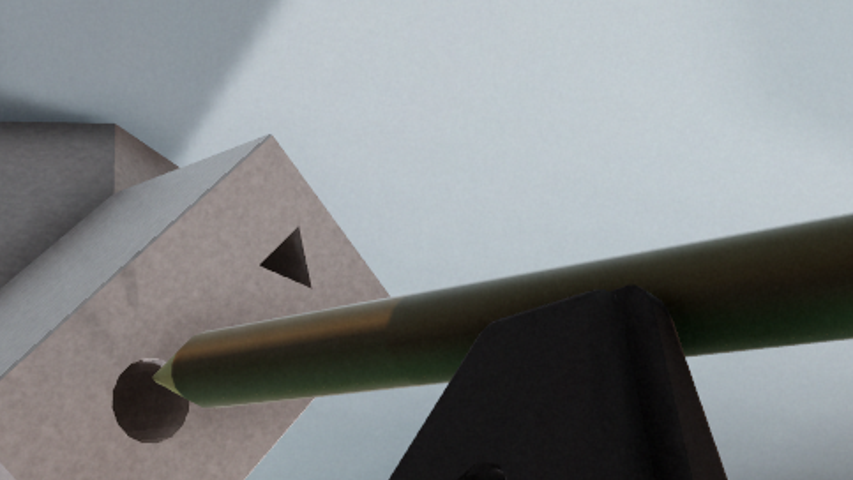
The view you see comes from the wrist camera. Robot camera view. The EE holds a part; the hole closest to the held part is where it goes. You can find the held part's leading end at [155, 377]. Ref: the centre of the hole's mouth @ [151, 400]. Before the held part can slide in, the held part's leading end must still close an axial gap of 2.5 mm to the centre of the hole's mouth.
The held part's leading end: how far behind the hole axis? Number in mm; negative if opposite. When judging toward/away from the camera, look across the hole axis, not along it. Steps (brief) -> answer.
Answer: Leading end at [155, 377], hole at [151, 400]
Gap along the axis ≈ 2.5 mm
Pushed straight in, it lands at [145, 379]
Its miss has a component of 3.6 px toward the viewer
Scale that way ≈ 7.65 px/mm
Offset = 3.6 / 7.65 = 0.5 mm
=> -0.5

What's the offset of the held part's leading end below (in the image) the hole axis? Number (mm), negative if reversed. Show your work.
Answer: Leading end at [155, 377], hole at [151, 400]
Gap along the axis ≈ 2.5 mm
Pushed straight in, it lands at [145, 379]
Its miss has a component of 21.8 px toward the top of the picture
Scale that way ≈ 8.33 px/mm
Offset = 21.8 / 8.33 = 2.6 mm
=> -2.6

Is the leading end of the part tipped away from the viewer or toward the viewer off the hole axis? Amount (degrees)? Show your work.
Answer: Leading end at [155, 377]
50 mm back along its center line: [433, 337]
If it were straight, that would be at [427, 330]
The difference has a component of 5.0 px away from the viewer
At about 8.2 px/mm, that's 5.0 / 8.2 = 0.6 mm
Its back end leans asin(0.6 / 50) = 1° that way, so its leading end points toward the viewer
=> 1 deg toward

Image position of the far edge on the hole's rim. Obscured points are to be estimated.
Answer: [189, 394]

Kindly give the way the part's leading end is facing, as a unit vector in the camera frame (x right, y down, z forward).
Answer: [-0.72, 0.16, 0.68]
